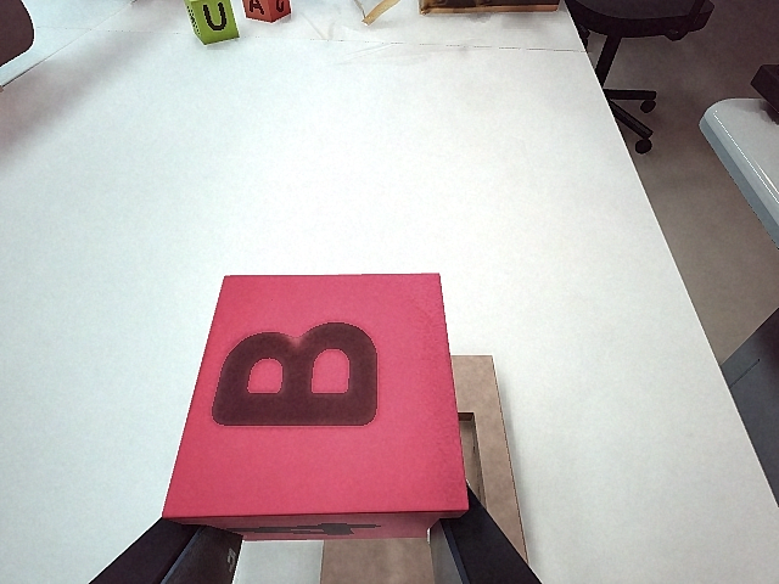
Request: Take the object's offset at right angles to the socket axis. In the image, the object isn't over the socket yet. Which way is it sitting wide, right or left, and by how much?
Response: Left, 28.1 mm

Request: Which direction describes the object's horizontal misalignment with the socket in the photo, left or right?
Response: Left

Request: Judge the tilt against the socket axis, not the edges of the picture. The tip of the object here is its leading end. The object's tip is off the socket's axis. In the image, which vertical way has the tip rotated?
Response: Up

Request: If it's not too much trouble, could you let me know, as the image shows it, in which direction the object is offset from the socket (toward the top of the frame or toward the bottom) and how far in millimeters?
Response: Toward the bottom of the frame, 14.7 mm

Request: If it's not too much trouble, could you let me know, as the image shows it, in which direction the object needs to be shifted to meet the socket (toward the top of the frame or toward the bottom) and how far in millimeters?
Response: Toward the top of the frame, 14.7 mm
